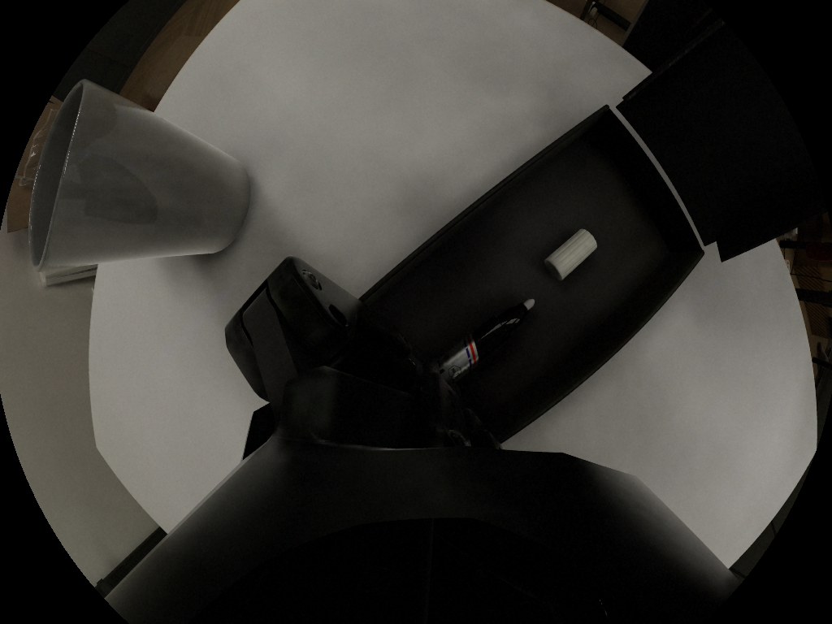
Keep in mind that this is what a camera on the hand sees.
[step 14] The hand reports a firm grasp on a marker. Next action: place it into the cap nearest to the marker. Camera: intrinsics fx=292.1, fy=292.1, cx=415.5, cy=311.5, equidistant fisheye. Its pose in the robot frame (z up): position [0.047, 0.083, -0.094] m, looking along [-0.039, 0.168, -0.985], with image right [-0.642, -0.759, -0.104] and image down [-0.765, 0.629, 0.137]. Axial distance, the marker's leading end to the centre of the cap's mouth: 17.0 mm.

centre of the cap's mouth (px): [552, 270]
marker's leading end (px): [534, 299]
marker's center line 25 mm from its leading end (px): [496, 331]
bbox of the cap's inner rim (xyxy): [545, 261, 560, 279]
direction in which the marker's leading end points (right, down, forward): [0.75, -0.63, -0.18]
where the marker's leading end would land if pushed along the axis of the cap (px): [558, 278]
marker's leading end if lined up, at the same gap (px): [528, 291]

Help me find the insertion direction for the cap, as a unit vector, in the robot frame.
[0.00, -1.00, 0.00]

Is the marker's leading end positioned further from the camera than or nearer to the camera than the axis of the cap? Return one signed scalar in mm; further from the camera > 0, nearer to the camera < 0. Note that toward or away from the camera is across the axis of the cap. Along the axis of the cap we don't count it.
2

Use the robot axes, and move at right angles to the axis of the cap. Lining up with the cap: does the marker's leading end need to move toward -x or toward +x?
+x

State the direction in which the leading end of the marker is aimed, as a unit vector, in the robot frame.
[0.01, -1.00, 0.01]
